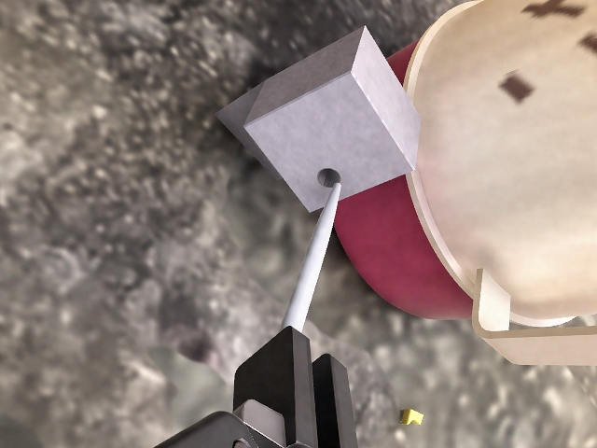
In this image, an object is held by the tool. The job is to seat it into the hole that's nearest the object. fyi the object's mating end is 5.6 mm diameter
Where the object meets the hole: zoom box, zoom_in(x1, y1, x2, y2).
zoom_in(300, 150, 410, 260)
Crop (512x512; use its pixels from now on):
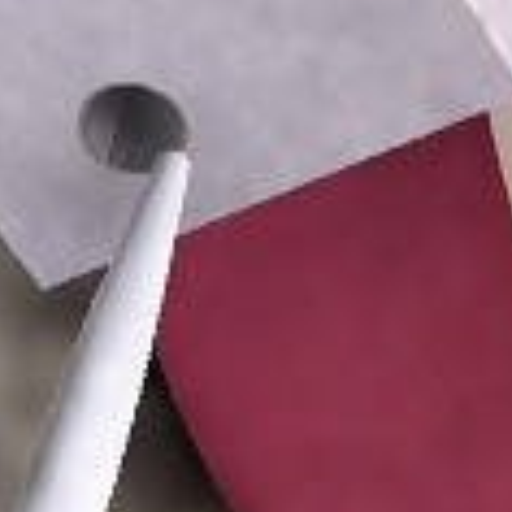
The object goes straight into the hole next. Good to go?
Not yet. Swing the object's rear end 2° right and 7° toward the camera, pivoting on its leading end. Shift the object 4 mm left. Then push it straight in.
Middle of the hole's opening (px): (132, 128)
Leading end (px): (173, 162)
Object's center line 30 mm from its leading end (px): (76, 458)
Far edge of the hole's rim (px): (121, 169)
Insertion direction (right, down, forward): [0.20, -0.64, 0.75]
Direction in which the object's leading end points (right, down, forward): [0.26, -0.71, 0.66]
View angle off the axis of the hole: 37°
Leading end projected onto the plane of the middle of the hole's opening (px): (179, 140)
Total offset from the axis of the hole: 4 mm
